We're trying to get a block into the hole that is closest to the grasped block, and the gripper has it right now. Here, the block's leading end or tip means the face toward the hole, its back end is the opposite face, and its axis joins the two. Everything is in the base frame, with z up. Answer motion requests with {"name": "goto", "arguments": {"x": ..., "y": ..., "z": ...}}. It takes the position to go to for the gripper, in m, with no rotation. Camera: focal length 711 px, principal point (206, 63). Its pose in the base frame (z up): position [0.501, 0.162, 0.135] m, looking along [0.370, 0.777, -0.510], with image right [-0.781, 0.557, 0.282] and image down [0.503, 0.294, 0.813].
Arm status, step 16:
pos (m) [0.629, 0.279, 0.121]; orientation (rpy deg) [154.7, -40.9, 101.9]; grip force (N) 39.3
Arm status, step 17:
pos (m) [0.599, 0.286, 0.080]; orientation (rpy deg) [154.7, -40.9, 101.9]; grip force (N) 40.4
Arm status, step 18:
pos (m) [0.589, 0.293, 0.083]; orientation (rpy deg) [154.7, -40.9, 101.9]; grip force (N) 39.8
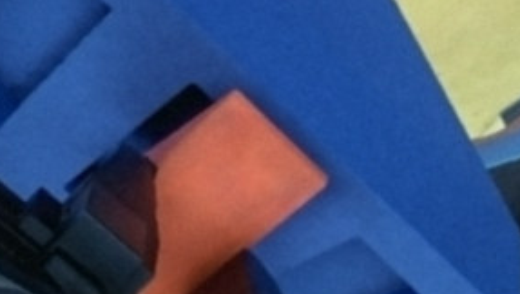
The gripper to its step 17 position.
{"name": "goto", "arguments": {"x": 0.599, "y": 0.286, "z": 0.080}}
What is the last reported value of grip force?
39.8 N
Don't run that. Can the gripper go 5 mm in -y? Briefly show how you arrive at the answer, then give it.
Now at [0.589, 0.293, 0.083]
Move by [0.000, -0.005, 0.000]
x: 0.589 + 0.000 = 0.589
y: 0.293 - 0.005 = 0.288
z: 0.083 + 0.000 = 0.083
Answer: {"name": "goto", "arguments": {"x": 0.589, "y": 0.288, "z": 0.083}}
